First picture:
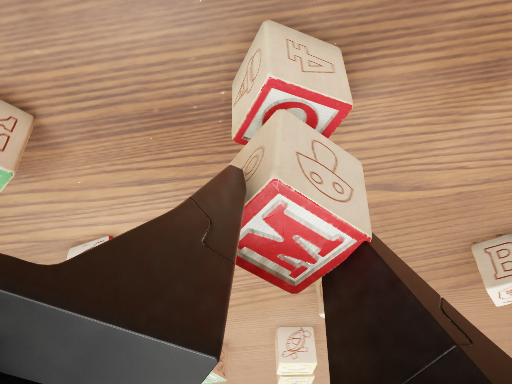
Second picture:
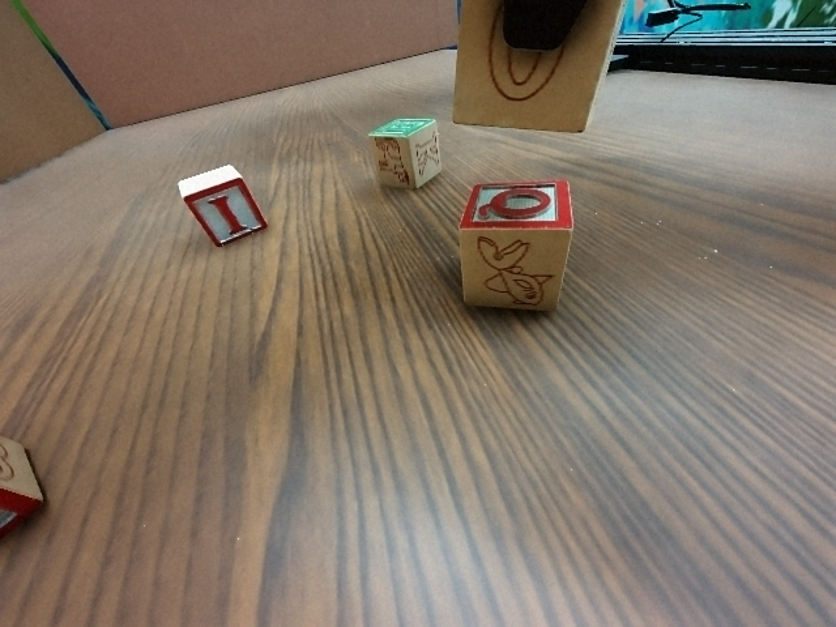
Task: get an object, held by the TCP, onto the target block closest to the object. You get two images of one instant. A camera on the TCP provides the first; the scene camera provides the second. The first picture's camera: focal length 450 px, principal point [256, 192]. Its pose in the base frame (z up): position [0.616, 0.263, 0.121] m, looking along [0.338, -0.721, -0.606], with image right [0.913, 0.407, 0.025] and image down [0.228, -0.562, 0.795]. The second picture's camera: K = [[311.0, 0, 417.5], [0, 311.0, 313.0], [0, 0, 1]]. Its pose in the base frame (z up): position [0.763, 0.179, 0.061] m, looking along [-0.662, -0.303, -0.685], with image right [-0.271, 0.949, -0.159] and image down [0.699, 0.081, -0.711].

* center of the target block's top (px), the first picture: [290, 124]
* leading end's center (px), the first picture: [289, 168]
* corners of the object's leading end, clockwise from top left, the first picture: [280, 104], [364, 162], [297, 220], [219, 173]
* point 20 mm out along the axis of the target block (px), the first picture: [295, 172]
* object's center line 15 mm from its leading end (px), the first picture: [287, 202]
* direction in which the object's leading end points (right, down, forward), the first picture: [0.09, -0.65, 0.75]
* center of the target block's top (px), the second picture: [516, 202]
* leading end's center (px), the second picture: [525, 124]
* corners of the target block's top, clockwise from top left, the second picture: [473, 183], [569, 178], [575, 228], [456, 228]
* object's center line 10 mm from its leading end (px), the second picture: [534, 75]
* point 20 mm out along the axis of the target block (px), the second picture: [520, 127]
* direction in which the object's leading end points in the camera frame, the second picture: [-0.03, 0.81, 0.58]
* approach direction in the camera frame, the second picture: [0.16, 0.71, 0.69]
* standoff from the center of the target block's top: 20 mm
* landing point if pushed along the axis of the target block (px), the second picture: [520, 198]
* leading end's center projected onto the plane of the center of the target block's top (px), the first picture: [285, 120]
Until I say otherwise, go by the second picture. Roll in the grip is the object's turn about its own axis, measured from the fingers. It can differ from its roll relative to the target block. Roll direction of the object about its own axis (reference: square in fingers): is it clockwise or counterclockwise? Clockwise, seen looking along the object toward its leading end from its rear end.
clockwise
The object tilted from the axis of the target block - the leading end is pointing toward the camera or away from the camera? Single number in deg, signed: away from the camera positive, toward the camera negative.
-11
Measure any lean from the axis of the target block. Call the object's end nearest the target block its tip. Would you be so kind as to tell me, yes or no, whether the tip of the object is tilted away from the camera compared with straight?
No
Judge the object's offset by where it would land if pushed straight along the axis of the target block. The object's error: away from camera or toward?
Away from the camera.
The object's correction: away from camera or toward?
Toward the camera.
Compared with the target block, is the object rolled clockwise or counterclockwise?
clockwise
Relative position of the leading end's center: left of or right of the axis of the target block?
right
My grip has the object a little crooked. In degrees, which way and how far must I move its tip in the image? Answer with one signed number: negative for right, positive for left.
-8°
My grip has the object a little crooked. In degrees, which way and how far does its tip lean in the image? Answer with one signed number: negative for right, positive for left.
8°
